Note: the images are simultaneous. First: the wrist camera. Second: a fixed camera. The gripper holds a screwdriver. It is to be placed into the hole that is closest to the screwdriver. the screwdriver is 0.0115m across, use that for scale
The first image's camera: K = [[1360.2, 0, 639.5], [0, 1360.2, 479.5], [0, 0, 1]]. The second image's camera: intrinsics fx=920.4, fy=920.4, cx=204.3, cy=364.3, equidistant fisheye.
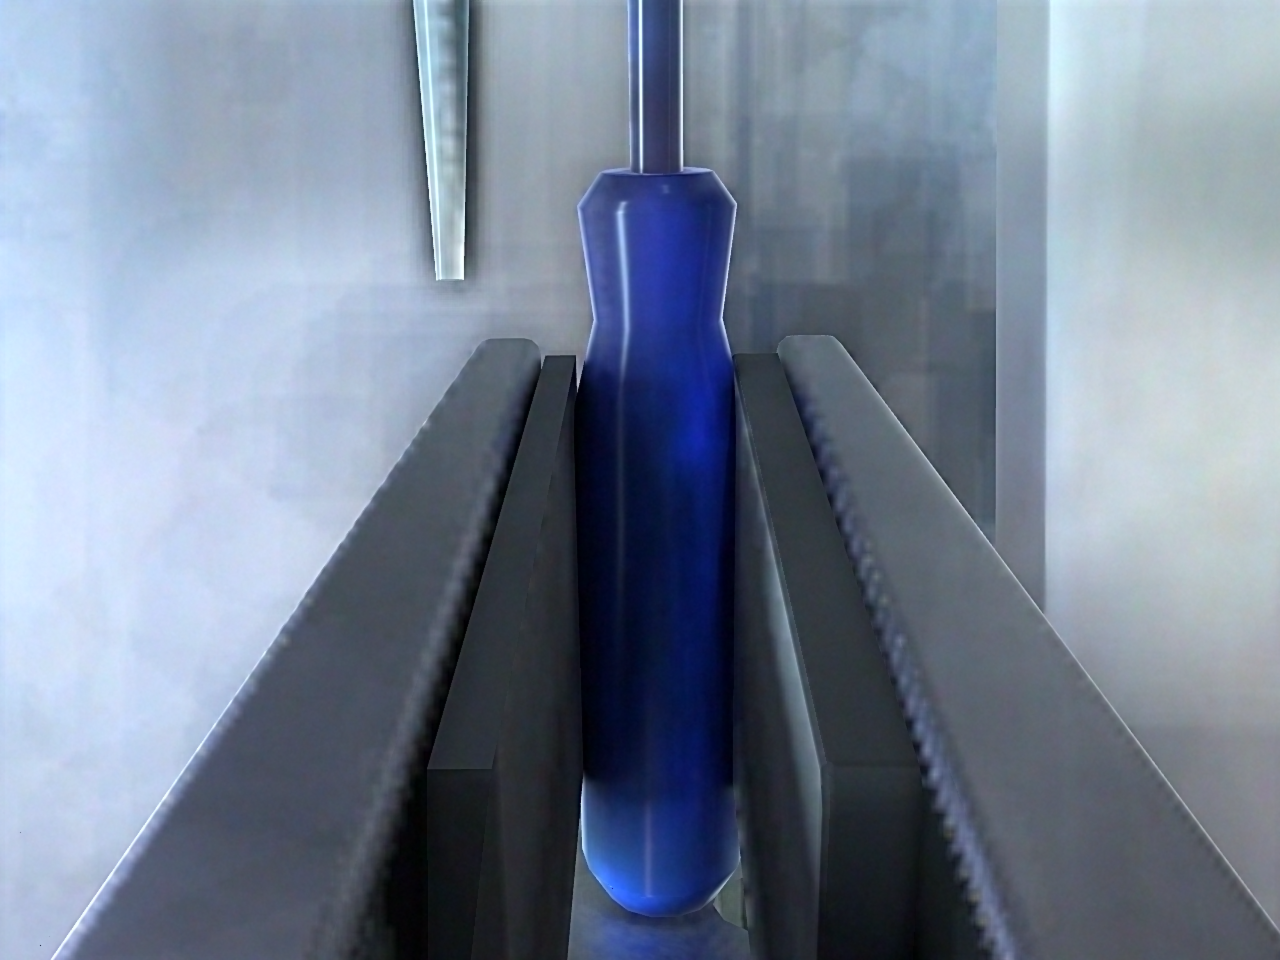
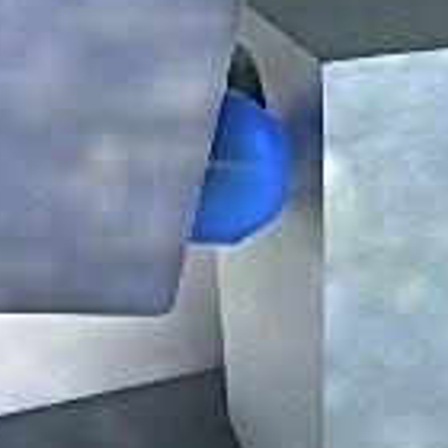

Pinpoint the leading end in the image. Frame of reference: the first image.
[663, 883]

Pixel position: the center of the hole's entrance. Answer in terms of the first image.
[801, 903]

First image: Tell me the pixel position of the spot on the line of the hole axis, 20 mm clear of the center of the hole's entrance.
[799, 626]

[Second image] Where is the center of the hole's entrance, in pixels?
[247, 115]

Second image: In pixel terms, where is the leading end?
[269, 170]

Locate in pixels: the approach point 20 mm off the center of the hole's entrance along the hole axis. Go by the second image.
[8, 158]

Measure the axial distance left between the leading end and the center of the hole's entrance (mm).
1.3 mm

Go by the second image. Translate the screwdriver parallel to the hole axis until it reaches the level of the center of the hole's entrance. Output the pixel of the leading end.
[286, 167]

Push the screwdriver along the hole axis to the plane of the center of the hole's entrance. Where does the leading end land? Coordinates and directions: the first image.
[663, 901]

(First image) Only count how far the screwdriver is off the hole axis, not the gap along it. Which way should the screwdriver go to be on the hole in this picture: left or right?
right

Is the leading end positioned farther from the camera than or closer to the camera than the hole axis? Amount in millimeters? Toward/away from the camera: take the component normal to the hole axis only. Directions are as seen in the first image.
0.0 mm

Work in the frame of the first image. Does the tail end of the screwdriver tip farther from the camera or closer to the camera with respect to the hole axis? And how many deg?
Closer, 13 degrees

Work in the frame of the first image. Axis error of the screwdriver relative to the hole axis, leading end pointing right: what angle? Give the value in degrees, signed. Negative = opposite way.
-1

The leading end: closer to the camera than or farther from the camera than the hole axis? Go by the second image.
Closer

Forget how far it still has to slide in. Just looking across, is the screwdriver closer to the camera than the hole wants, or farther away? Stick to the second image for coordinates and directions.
closer
